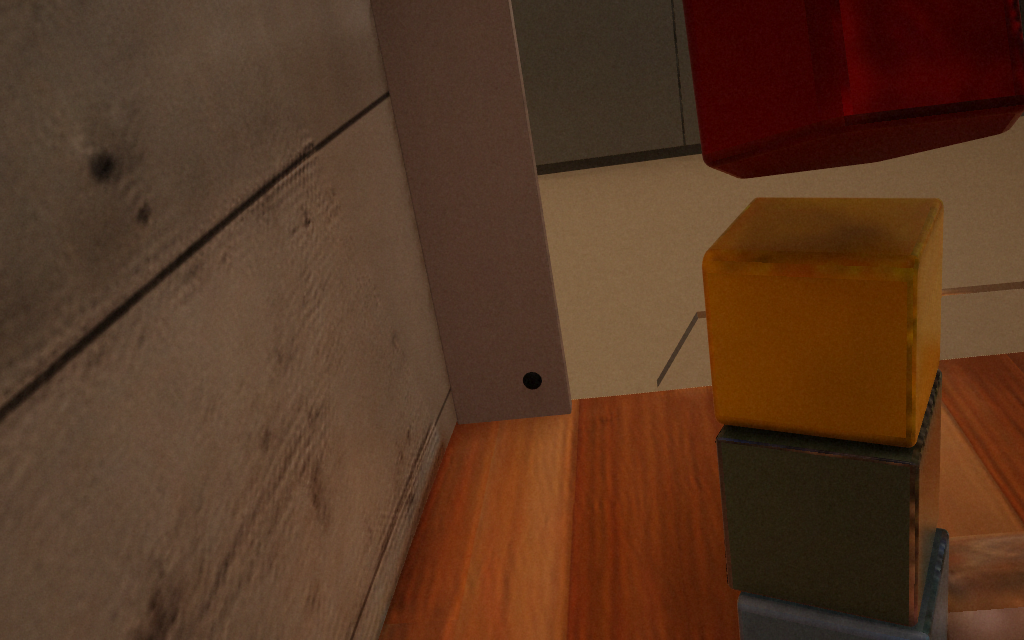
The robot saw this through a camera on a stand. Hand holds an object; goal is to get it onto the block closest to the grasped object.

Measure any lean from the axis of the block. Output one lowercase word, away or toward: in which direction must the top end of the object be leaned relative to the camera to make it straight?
toward

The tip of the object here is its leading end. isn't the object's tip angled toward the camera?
yes

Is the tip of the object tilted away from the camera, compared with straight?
No

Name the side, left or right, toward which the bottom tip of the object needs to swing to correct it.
left

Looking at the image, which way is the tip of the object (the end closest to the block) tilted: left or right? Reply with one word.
right

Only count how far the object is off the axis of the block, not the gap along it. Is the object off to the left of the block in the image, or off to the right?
It's off to the right.

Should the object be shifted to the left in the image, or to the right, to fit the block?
It should be shifted to the left.

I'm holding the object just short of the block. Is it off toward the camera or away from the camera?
It's off toward the camera.
